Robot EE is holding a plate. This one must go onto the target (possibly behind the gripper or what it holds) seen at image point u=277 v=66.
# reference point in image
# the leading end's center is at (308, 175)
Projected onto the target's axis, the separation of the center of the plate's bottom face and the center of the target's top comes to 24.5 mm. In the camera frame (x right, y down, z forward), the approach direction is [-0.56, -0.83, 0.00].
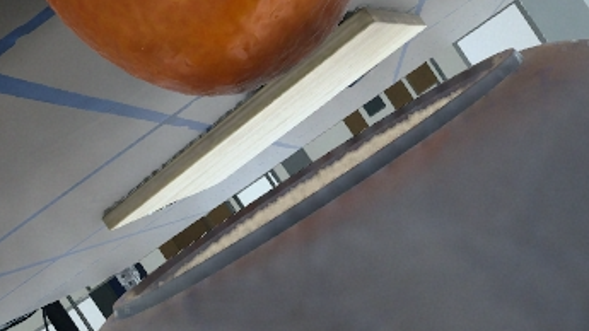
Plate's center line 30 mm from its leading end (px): (378, 283)
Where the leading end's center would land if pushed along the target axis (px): (247, 86)
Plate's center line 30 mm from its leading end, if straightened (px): (382, 283)
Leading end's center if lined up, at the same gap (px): (337, 155)
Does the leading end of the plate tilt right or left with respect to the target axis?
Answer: Right
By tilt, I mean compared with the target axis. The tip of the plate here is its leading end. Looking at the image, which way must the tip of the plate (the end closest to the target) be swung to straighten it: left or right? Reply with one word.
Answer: left
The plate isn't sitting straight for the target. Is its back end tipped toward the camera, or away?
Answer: Away
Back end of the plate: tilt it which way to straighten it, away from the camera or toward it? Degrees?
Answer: Toward the camera, 5°
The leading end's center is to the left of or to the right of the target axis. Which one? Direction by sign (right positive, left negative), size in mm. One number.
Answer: -8
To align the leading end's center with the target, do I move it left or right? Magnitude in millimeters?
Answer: Right, 8 mm
